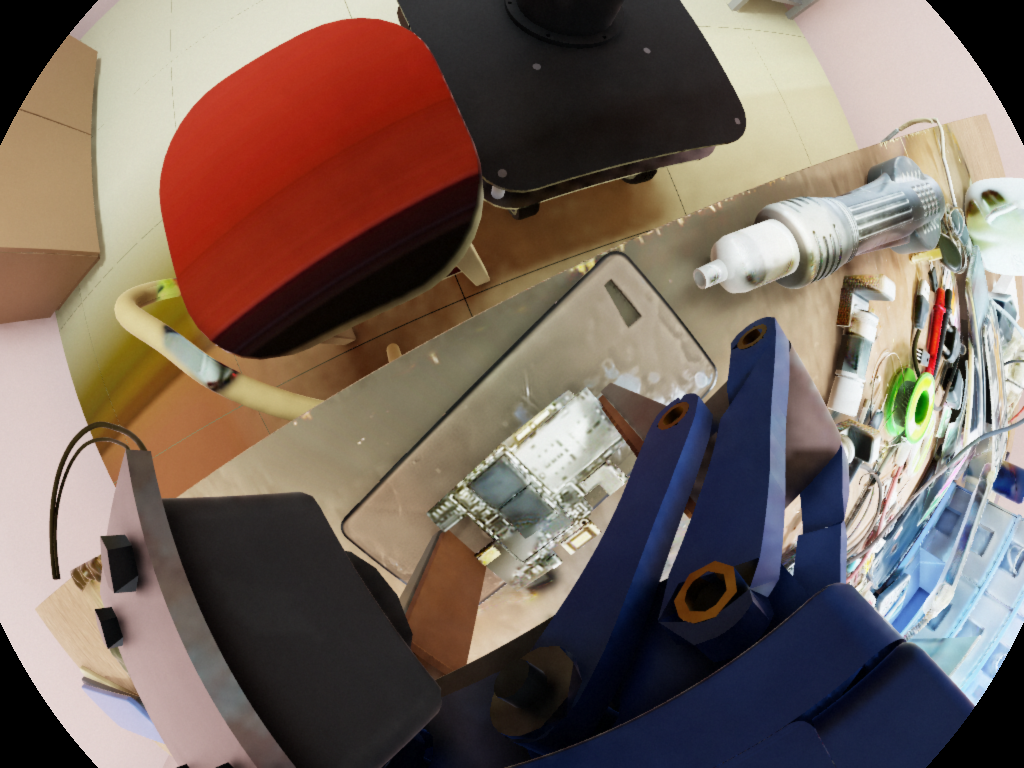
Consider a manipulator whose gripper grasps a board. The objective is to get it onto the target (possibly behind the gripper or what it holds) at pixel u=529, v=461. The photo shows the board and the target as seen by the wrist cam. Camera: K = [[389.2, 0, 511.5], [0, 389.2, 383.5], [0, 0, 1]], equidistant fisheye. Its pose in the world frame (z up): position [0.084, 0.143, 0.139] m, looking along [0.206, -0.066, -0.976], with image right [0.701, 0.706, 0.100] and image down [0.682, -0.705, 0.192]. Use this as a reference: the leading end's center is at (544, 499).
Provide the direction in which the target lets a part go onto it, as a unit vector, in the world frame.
[0.00, 0.00, -1.00]
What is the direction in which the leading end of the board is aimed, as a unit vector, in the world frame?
[0.06, 0.09, -0.99]
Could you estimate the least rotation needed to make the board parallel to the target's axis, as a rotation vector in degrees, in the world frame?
[-5, 3, 0]
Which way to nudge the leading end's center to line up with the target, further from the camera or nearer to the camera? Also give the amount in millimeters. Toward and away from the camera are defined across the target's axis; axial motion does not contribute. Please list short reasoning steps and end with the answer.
Leading end at (544, 499), target at (529, 461)
Gap along the axis ≈ 24.1 mm
Pushed straight on, it lands at (533, 470)
Its miss has a component of 8.9 px further from the camera
Scale that way ≈ 2.36 px/mm
Offset = 8.9 / 2.36 = 3.8 mm
Answer: 3.8 mm nearer
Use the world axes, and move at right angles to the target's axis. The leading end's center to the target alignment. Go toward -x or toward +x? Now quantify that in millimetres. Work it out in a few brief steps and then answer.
Move to the right ≈ -0.1 mm, along [0.42, 0.91, 0.00]
Move further from the camera ≈ -3.8 mm, along [0.91, -0.42, 0.00]
x: -0.1 × 0.42 + -3.8 × 0.91 = -3.5 mm
Answer: 3.5 mm -x
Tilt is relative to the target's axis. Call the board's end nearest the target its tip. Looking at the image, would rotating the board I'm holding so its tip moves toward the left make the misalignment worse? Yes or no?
No
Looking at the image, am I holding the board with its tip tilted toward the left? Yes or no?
No
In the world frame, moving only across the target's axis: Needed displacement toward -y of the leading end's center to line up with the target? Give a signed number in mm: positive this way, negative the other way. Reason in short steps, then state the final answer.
Move to the right ≈ -0.1 mm, along [0.42, 0.91, 0.00]
Move further from the camera ≈ -3.8 mm, along [0.91, -0.42, 0.00]
y: -0.1 × 0.91 + -3.8 × -0.42 = 1.5 mm
Answer: -1.5
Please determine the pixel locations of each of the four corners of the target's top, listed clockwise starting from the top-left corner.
(617, 241), (724, 377), (459, 621), (331, 531)
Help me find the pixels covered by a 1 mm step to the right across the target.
2.6
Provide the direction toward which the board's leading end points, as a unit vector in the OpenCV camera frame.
[0.01, -0.22, 0.98]
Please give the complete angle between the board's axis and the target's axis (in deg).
6
